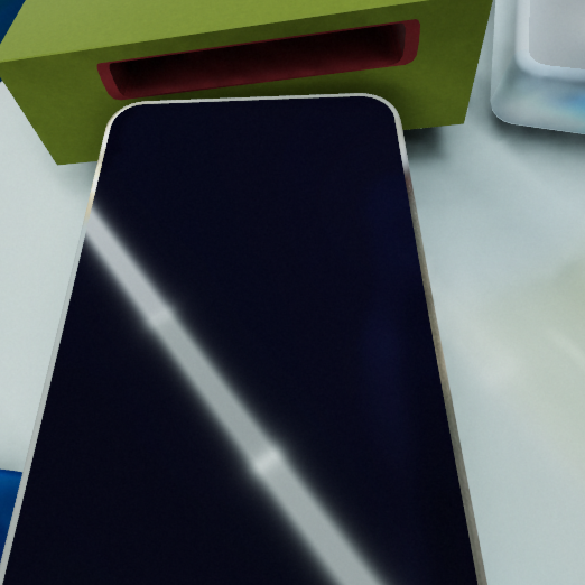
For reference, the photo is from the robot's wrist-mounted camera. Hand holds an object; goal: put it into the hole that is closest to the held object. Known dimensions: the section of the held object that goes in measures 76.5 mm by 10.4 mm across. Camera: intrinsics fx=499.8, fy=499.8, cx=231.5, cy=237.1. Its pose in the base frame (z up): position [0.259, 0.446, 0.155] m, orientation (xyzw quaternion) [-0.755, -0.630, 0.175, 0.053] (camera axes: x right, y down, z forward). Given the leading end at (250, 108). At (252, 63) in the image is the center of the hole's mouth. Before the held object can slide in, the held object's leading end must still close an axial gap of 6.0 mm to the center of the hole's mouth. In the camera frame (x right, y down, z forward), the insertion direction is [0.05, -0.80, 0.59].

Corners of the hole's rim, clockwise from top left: (106, 63), (406, 22), (402, 63), (121, 98)
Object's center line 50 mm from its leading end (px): (244, 270)
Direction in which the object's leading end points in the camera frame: [0.05, -0.85, 0.52]
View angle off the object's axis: 44°
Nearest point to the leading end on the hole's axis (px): (251, 77)
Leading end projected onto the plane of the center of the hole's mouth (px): (251, 94)
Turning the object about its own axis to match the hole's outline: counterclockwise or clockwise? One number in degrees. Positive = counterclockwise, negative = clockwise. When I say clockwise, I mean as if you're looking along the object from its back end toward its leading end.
6
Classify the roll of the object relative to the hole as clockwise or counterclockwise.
Clockwise
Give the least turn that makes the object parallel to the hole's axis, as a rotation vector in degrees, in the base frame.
[-1, -5, 1]
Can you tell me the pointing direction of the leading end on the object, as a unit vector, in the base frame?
[-0.96, 0.14, -0.24]
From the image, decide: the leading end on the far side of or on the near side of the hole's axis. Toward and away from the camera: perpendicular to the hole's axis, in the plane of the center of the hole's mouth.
Far side
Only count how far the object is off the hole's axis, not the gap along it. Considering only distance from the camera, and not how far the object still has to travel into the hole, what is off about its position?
It is too far from the camera
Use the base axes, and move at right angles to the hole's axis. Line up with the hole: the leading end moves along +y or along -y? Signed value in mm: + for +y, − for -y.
2.2
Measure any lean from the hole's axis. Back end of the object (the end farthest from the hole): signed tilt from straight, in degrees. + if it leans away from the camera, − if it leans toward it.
5°
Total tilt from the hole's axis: 5°
